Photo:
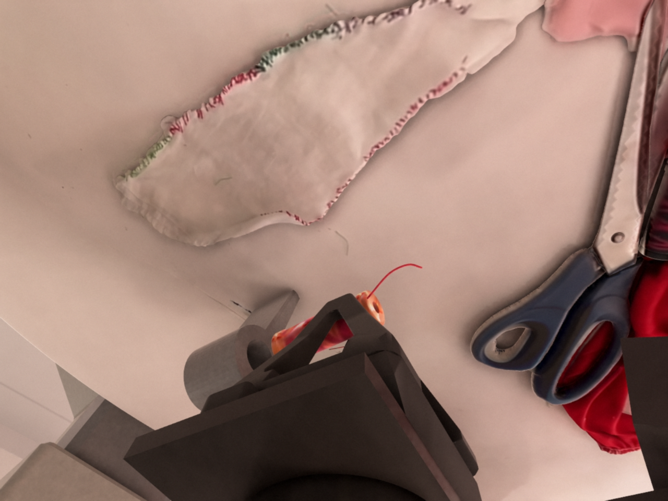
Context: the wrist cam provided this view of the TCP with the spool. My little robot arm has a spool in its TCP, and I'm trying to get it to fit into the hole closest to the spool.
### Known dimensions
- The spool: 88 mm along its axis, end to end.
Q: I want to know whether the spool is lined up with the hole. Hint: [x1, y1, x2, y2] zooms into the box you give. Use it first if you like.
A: [220, 230, 410, 420]
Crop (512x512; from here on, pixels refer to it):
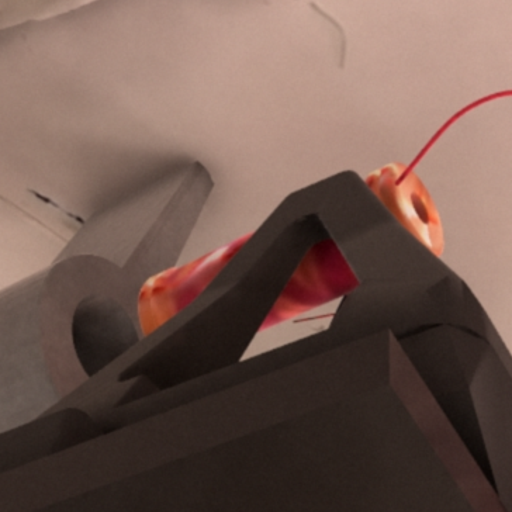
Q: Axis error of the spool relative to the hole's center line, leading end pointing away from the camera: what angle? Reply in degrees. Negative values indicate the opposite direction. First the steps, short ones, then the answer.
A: If it were straight, the spool would be seen about 55° from end-on
It's seen about 56° from end-on
Its rear end leans 56 - 55 = 1° farther from the camera, so its leading end points closer to the camera
Answer: -1
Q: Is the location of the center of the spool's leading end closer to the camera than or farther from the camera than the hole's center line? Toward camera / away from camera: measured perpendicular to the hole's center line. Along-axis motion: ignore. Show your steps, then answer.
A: Leading end at [165, 322], hole at [108, 343]
Gap along the axis ≈ 12.1 mm
Pushed straight in, it lands at [120, 342]
Its miss has a component of 11.7 px farther from the camera
Scale that way ≈ 3.09 px/mm
Offset = 11.7 / 3.09 = 3.8 mm
Answer: farther
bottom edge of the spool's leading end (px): [183, 367]
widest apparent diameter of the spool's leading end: 96 px
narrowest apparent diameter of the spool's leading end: 54 px
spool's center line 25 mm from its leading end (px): [265, 277]
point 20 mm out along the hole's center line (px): [185, 309]
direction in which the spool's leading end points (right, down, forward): [-0.82, 0.44, 0.36]
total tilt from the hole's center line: 1 degree
